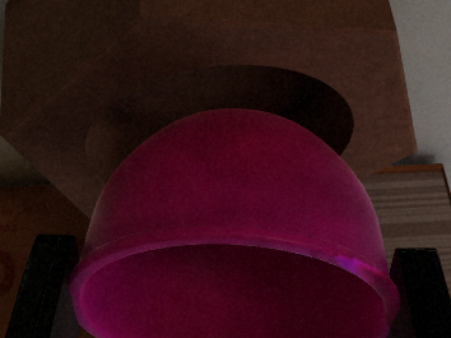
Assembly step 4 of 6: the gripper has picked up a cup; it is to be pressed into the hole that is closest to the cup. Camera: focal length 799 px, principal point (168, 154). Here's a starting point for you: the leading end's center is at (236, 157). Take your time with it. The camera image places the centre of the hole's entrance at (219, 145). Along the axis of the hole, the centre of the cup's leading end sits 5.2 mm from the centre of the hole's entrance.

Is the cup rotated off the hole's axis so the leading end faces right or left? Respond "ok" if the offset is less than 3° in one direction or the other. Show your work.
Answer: Leading end at (236, 157)
30 mm back along its center line: (231, 293)
If it were straight, that would be at (254, 298)
The difference has a component of 22.7 px left
At about 5.49 px/mm, that's 22.7 / 5.49 = 4.1 mm
Its back end leans asin(4.1 / 30) = 8° that way, so its leading end points right
So: Right
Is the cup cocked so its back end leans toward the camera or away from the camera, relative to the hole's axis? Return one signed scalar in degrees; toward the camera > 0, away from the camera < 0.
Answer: 5
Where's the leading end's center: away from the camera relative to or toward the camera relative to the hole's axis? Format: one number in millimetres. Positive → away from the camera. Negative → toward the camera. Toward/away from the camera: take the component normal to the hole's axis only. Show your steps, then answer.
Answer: Leading end at (236, 157), hole at (219, 145)
Gap along the axis ≈ 5.2 mm
Pushed straight in, it lands at (233, 135)
Its miss has a component of 8.0 px toward the camera
Scale that way ≈ 2.47 px/mm
Offset = 8.0 / 2.47 = 3.2 mm
So: -3.2
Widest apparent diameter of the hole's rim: 268 px
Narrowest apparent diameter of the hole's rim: 138 px
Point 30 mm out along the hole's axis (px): (234, 279)
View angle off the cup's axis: 56°
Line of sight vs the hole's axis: 59°
